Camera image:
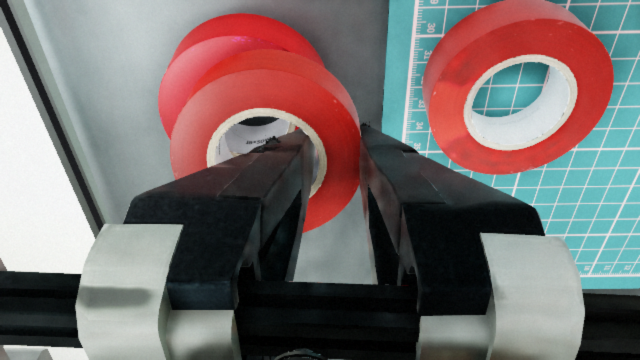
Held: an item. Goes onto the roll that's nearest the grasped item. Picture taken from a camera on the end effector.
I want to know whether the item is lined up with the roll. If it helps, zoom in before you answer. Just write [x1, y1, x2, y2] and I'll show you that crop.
[60, 0, 410, 350]
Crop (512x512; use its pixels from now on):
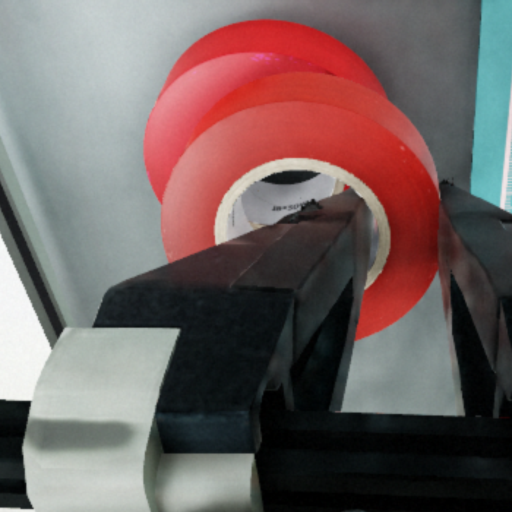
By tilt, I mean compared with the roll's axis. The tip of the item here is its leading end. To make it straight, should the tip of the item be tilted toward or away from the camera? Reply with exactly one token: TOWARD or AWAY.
TOWARD
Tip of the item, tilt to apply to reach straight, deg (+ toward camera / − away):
7.6°
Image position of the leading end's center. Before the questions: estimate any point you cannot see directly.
(310, 197)
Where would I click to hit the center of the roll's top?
(270, 172)
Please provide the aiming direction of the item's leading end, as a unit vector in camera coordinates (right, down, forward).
[-0.01, -0.54, 0.84]
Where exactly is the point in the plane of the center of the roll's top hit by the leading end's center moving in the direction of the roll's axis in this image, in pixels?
(313, 178)
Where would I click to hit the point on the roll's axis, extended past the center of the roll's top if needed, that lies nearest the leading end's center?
(265, 191)
